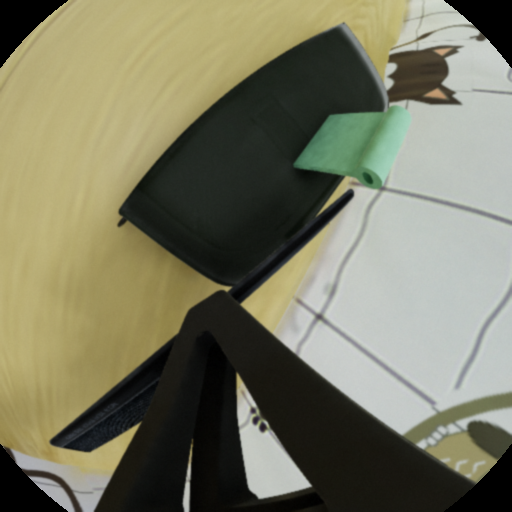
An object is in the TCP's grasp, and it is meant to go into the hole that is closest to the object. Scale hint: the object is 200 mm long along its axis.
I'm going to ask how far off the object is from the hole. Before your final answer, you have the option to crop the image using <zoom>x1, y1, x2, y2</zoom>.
<zoom>260, 140, 410, 290</zoom>
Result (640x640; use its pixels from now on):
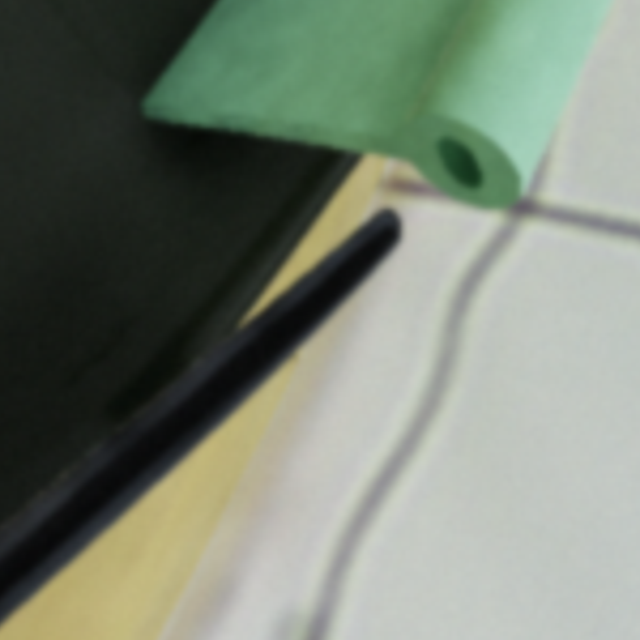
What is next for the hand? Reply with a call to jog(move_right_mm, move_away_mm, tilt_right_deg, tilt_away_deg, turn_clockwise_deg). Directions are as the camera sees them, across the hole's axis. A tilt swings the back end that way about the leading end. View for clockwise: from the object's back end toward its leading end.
jog(2.5, -0.4, 13, 13, 0)
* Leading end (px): (397, 221)
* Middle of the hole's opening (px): (460, 163)
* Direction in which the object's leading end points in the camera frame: [0.76, -0.64, 0.16]
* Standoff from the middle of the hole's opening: 9.1 mm
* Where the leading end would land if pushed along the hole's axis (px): (436, 151)
